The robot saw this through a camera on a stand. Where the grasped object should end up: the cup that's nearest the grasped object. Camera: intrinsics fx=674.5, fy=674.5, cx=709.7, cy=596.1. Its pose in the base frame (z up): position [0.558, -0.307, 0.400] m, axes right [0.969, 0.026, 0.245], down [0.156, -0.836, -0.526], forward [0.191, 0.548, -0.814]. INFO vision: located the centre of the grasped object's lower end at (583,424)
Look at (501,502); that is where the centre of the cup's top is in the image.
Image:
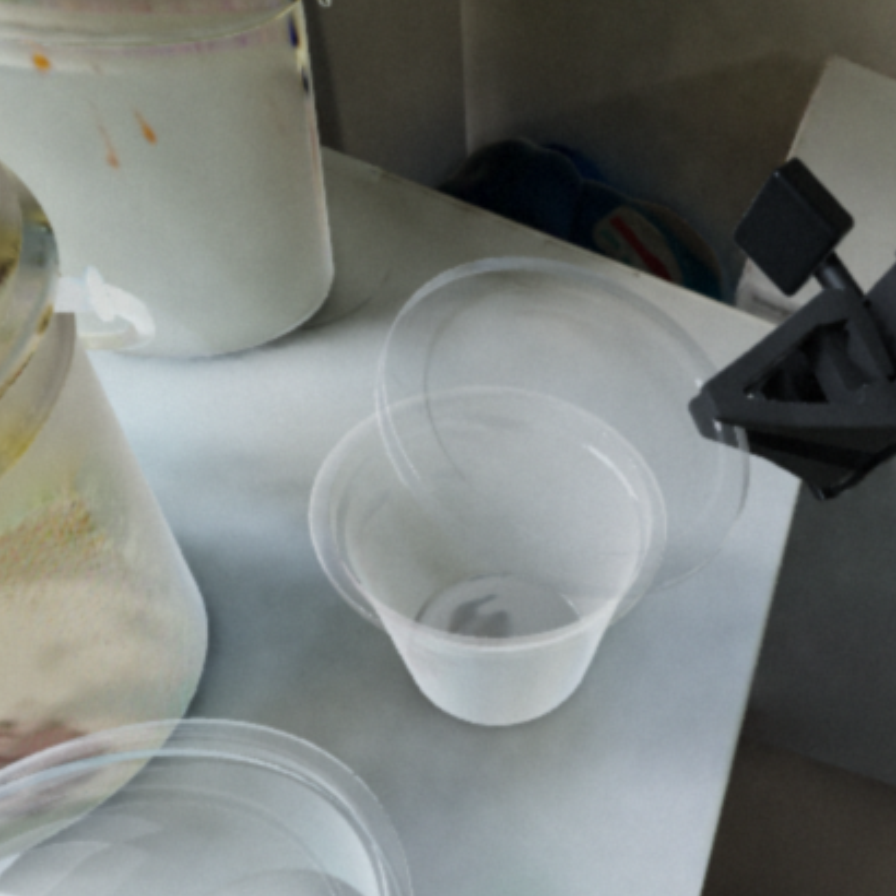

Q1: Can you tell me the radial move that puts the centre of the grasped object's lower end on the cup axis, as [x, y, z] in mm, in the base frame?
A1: [-24.2, -15.6, 0.0]
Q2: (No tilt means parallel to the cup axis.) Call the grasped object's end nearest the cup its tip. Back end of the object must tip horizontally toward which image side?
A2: Left
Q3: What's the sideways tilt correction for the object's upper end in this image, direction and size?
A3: Left, 13.9°
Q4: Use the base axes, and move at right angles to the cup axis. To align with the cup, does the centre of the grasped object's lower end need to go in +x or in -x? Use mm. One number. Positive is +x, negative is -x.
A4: -24
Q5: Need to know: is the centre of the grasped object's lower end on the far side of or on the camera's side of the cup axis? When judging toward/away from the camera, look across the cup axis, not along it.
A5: Far side
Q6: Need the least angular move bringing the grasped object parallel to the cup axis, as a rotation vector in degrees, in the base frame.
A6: [-8, -15, 0]
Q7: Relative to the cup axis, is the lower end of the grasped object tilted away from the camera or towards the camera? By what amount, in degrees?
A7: Away, 10.0°
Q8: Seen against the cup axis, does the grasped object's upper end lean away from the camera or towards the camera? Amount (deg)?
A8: Towards, 10.0°
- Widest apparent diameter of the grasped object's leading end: 397 px
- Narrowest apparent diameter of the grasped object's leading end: 296 px
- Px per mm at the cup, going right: 3.0
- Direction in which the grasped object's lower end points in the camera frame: [-0.48, 0.35, 0.81]
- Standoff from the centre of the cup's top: 30 mm
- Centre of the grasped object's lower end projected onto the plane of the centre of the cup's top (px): (576,482)
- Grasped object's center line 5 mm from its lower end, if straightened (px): (584,412)
